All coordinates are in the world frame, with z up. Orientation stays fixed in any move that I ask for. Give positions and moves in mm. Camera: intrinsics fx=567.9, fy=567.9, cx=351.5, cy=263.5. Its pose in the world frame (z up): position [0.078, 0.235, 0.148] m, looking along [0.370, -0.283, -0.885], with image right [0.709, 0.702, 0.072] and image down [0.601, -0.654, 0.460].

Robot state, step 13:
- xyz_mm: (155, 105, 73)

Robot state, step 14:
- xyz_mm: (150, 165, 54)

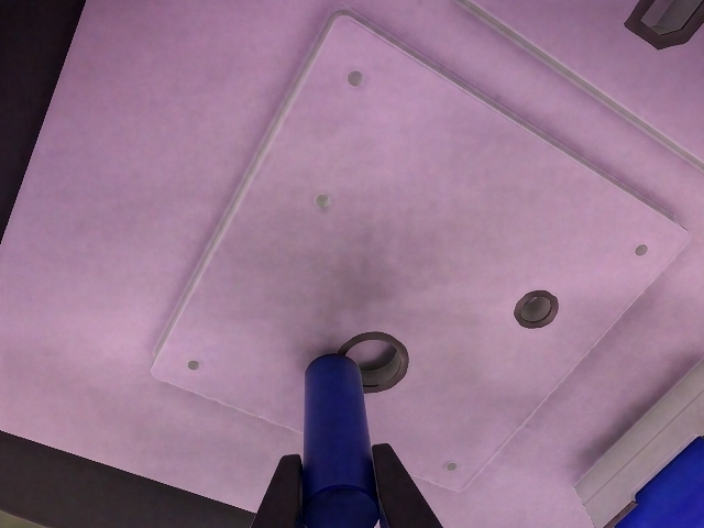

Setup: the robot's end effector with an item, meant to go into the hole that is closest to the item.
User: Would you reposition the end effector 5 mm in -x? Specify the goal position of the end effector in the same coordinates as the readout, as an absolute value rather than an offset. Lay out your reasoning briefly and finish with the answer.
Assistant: Now at (150, 165, 54)
Move by (-5, 0, 0)
x: 150 - 5 = 145
y: 165 + 0 = 165
z: 54 + 0 = 54
Final answer: (145, 165, 54)
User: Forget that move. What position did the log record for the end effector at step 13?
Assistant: (155, 105, 73)
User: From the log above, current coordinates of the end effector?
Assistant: (150, 165, 54)
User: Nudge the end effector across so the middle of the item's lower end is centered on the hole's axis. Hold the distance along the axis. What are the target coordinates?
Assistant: (157, 174, 54)
